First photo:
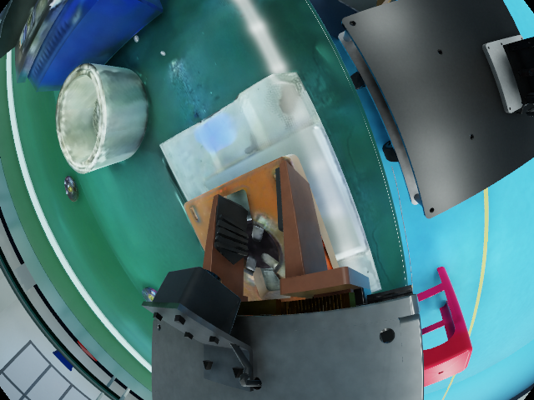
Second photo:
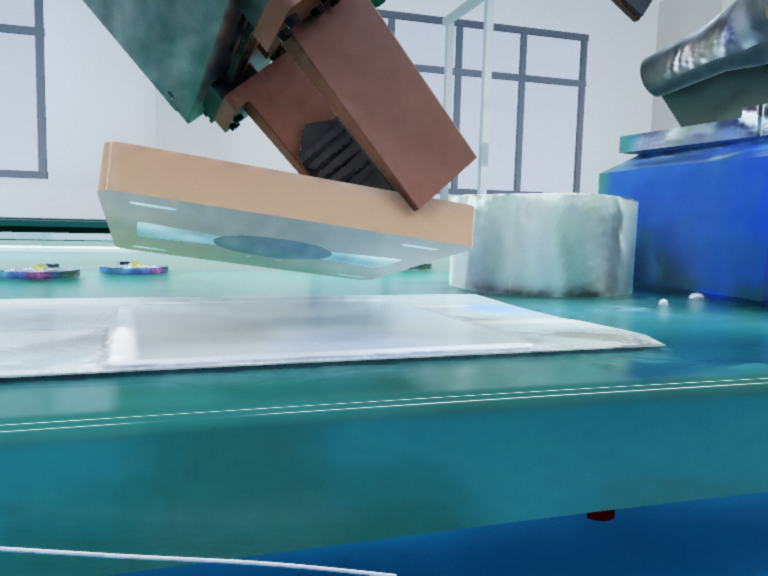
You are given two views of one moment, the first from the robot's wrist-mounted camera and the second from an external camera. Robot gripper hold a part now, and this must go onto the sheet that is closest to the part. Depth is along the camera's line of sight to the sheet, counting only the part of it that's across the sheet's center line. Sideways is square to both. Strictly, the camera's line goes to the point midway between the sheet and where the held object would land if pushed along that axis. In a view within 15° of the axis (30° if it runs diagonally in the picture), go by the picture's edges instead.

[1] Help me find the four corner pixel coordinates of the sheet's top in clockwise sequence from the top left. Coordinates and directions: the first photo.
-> (155,147), (292,63), (382,289), (258,319)

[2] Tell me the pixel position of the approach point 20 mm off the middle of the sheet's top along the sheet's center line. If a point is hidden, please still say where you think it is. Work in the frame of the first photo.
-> (267,234)

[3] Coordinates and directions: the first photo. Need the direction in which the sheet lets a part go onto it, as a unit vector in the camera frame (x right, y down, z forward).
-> [0.21, -0.34, 0.92]

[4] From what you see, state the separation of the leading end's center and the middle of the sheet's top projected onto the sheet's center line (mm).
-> 24.0 mm

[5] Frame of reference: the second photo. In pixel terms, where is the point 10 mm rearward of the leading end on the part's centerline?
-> (274,219)

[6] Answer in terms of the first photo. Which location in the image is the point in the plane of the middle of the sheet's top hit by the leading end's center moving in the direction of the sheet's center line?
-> (269,229)

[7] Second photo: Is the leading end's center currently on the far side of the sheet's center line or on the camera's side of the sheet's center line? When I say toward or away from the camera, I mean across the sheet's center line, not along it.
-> far side

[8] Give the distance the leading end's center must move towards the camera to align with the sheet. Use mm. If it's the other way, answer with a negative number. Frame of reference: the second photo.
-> 4.4

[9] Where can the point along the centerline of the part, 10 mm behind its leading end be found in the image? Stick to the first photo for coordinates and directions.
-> (256,249)

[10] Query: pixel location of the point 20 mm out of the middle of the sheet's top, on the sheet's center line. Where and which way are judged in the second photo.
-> (285,259)

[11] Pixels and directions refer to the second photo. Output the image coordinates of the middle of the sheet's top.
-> (284,317)

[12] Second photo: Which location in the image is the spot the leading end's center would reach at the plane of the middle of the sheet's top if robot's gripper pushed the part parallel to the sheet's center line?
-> (270,315)

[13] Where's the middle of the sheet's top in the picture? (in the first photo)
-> (272,223)

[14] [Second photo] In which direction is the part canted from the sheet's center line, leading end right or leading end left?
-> left

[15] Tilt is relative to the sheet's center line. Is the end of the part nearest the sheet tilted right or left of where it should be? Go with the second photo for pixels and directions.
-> left

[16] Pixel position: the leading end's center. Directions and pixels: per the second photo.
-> (271,247)

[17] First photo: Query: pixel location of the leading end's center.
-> (262,243)

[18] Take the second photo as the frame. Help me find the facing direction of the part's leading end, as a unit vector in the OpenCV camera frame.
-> [-0.08, 0.99, -0.13]

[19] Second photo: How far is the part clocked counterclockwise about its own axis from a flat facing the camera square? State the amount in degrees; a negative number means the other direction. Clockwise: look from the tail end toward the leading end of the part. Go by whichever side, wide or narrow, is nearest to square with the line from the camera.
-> 9.2

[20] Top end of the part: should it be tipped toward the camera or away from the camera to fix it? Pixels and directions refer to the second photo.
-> toward

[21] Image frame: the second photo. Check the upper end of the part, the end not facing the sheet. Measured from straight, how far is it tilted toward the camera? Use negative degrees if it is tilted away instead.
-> -12.2°
